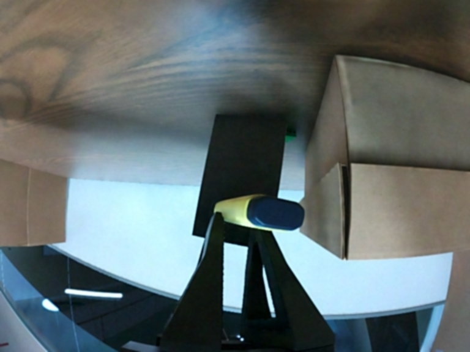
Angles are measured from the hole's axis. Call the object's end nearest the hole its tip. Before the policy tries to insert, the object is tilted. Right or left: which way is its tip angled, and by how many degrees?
Left, 24 degrees
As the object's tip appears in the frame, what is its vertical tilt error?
Tip tilted up
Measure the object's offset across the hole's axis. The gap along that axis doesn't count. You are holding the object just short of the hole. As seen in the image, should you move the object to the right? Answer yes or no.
No
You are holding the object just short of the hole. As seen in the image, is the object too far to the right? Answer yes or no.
Yes
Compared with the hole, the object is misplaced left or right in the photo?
Right
